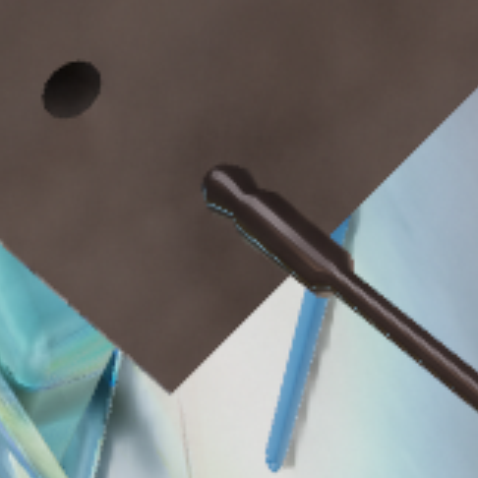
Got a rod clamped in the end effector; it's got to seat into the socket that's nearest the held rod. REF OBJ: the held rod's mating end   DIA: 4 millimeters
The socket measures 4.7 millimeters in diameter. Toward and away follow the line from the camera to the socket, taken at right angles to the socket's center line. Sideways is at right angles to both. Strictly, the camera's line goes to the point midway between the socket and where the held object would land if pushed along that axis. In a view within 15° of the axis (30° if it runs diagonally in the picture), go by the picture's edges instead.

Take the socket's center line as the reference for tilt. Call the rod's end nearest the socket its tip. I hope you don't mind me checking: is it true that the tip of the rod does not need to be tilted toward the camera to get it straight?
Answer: Yes
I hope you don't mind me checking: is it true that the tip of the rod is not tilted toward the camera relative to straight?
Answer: No
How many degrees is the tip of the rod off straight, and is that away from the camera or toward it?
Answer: 2°, toward the camera
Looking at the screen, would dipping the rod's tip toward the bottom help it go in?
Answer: No
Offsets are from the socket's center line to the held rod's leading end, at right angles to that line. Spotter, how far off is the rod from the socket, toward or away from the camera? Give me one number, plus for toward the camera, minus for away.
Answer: -4.1 mm
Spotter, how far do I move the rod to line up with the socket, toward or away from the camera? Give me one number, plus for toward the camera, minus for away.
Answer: +4.1 mm
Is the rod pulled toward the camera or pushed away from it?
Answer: pushed
